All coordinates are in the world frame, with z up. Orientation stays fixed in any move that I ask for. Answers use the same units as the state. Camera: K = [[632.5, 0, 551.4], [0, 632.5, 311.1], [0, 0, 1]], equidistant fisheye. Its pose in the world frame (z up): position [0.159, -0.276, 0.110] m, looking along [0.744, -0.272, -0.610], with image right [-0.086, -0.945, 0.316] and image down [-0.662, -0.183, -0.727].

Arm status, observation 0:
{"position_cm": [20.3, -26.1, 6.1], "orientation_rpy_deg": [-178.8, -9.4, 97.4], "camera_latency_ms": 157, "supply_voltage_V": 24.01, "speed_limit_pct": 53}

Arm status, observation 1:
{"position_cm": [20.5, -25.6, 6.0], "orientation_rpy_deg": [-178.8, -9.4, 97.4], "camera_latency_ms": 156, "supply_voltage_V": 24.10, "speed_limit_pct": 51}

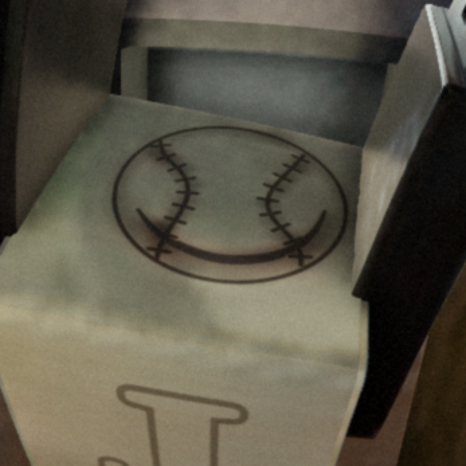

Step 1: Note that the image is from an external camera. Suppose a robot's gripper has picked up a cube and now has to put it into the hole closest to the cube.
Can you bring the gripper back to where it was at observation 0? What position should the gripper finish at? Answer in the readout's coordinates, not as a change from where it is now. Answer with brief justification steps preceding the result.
Now at [20.5, -25.6, 6.0]
Move by [-0.2, -0.5, 0.1]
x: 20.5 - 0.2 = 20.3
y: -25.6 - 0.5 = -26.1
z: 6.0 + 0.1 = 6.1
Answer: [20.3, -26.1, 6.1]

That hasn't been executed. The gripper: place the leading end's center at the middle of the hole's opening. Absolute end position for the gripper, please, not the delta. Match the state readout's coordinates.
[21.1, -25.8, 6.3]

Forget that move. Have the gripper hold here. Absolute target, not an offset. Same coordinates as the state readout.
[20.5, -25.6, 6.0]
